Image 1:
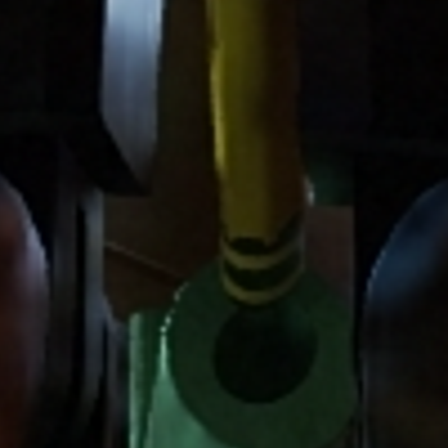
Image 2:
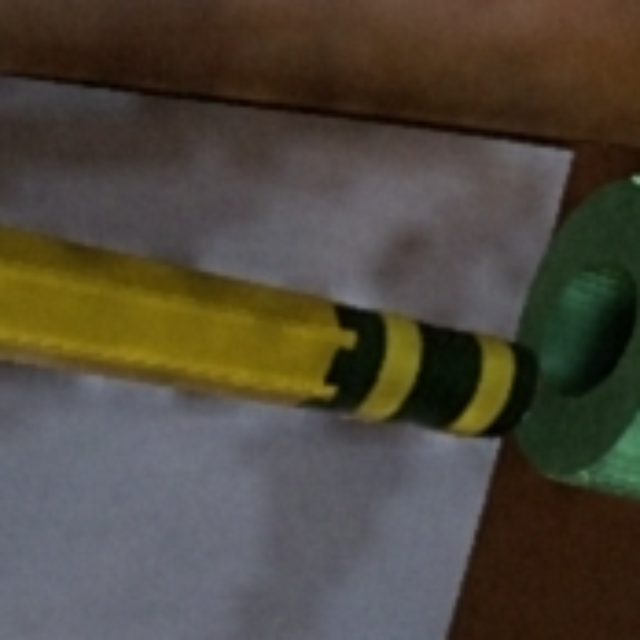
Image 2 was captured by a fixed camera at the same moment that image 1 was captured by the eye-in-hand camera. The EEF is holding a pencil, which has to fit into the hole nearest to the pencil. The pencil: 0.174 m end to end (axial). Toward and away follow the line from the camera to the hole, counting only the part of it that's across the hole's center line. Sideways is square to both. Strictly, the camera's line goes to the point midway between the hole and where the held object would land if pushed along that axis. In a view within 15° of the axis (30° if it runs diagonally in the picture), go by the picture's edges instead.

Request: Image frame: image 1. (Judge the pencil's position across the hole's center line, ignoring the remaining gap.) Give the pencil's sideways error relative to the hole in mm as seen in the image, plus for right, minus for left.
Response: -1 mm

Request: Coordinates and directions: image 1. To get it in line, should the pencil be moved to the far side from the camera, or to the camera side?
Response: To the camera side, 5 mm.

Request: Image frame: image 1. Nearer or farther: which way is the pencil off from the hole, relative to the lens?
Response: Farther

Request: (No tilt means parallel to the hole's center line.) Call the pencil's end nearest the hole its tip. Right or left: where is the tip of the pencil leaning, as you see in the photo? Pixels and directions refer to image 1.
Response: right
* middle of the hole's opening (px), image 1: (265, 349)
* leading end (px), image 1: (267, 280)
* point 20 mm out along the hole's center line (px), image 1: (294, 246)
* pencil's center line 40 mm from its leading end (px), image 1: (259, 35)
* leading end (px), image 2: (518, 391)
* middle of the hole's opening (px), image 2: (586, 330)
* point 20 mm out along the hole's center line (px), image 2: (281, 232)
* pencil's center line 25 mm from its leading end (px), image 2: (130, 316)
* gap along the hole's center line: 2 mm
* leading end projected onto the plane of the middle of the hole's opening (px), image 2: (546, 399)
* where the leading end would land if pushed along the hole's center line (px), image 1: (264, 290)
